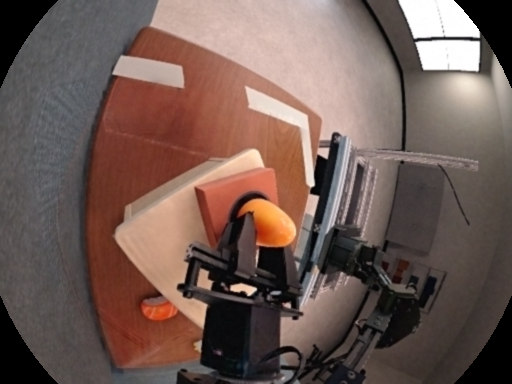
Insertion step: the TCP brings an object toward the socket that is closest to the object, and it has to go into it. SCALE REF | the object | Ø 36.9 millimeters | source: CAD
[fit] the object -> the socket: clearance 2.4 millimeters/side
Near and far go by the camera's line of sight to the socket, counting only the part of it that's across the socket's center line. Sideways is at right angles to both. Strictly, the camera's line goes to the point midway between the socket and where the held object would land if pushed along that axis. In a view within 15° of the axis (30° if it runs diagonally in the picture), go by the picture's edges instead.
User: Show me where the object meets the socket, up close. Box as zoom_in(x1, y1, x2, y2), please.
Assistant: zoom_in(200, 160, 330, 290)
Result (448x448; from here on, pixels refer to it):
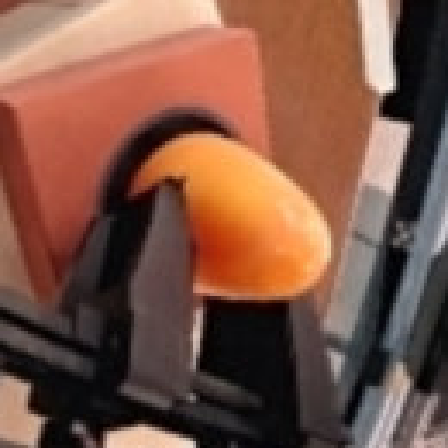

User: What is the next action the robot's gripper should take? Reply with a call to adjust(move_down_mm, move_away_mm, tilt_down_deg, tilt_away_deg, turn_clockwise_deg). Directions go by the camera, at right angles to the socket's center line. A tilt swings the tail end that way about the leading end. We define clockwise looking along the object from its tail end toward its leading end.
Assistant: adjust(-0.3, -3.1, 0, 9, 0)
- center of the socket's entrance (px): (179, 200)
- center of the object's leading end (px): (193, 208)
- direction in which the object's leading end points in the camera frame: [-0.49, -0.09, 0.87]
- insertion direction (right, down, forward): [-0.60, -0.16, 0.79]
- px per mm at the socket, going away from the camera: 3.2
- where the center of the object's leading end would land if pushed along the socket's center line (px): (187, 205)
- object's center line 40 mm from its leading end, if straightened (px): (315, 263)
